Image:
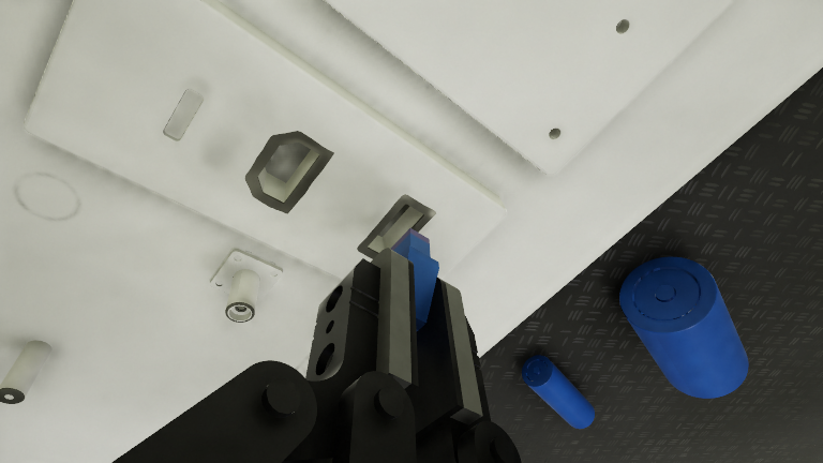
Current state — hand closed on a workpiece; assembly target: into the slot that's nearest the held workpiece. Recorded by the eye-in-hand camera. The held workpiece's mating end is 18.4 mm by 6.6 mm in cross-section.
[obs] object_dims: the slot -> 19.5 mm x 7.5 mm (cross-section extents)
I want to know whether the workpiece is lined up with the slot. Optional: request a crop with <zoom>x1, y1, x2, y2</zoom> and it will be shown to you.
<zoom>340, 150, 480, 290</zoom>
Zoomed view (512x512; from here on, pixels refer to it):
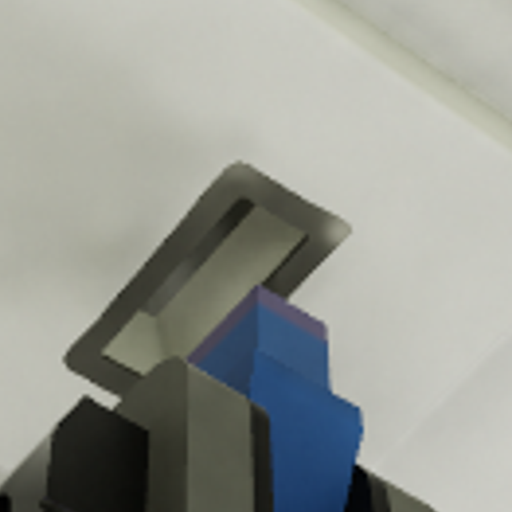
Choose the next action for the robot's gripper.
Swing the workpiece's rear end 8° right, pivoting on its leading end. Twist it 2° clockwise, as seen from its rear end. Move the workpiece 2.0 mm farther from the camera. Then push it straight in.
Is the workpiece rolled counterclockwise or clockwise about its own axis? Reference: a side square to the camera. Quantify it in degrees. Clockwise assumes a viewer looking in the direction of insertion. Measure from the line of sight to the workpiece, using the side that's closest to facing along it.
36° clockwise
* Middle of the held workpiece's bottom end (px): (218, 379)
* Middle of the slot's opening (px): (202, 297)
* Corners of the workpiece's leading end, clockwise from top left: (257, 283), (327, 324), (183, 467), (115, 431)
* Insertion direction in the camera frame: [-0.15, -0.59, 0.79]
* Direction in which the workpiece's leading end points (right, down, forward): [-0.01, -0.62, 0.78]
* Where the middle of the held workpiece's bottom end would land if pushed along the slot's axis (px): (197, 278)
